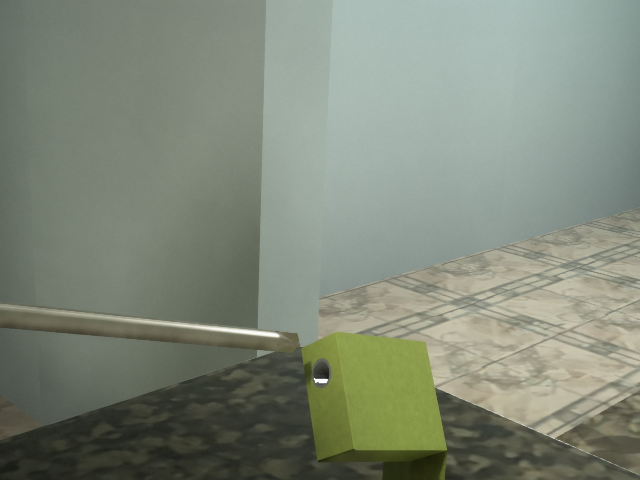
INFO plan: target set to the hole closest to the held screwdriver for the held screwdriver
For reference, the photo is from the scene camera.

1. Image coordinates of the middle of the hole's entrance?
(321, 373)
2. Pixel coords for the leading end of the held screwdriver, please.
(297, 343)
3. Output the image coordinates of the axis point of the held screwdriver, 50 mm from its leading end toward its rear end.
(142, 328)
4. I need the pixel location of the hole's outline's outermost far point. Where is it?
(313, 372)
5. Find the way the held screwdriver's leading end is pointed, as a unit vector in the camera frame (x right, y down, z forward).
[0.74, 0.15, 0.66]
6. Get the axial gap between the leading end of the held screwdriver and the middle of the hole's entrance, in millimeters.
7.5 mm
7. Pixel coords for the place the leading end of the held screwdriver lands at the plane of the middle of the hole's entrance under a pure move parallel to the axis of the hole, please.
(317, 345)
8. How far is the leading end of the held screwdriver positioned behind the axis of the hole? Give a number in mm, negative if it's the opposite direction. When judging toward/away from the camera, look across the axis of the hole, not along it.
2.5
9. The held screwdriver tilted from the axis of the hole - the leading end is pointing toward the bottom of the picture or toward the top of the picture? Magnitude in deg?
0 degrees
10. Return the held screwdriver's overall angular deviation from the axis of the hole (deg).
1 degree
